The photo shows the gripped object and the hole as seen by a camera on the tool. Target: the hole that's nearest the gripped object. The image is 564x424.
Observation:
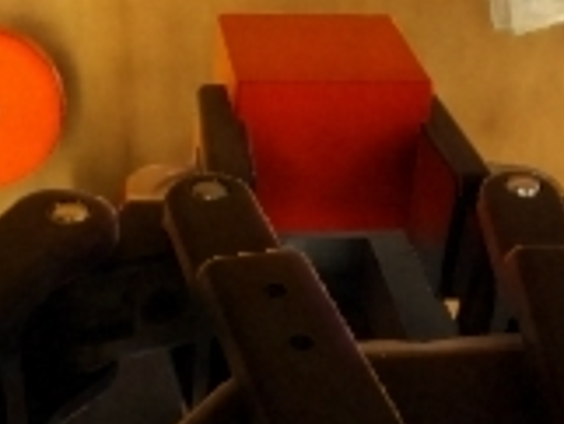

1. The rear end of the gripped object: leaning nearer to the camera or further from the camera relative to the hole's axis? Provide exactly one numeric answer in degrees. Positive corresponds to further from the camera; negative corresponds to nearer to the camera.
0

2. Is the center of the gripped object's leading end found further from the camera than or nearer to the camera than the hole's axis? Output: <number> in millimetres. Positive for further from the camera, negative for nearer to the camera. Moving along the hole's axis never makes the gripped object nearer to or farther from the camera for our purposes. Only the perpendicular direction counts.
10

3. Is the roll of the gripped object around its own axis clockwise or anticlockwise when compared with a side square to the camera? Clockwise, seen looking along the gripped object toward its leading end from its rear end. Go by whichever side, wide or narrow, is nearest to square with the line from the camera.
anticlockwise

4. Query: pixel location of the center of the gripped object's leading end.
(308, 185)

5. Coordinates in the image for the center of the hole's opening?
(297, 292)

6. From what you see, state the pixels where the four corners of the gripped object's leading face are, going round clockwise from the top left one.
(212, 145), (377, 143), (418, 231), (225, 235)

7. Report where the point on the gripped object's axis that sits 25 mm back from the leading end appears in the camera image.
(319, 61)

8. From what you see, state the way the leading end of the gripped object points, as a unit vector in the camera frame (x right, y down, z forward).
[0.01, 0.91, 0.42]

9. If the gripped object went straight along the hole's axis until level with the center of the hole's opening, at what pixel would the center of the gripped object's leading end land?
(300, 262)

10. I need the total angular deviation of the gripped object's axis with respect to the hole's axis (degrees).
0°

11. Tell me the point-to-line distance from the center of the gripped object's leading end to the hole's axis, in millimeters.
10 mm
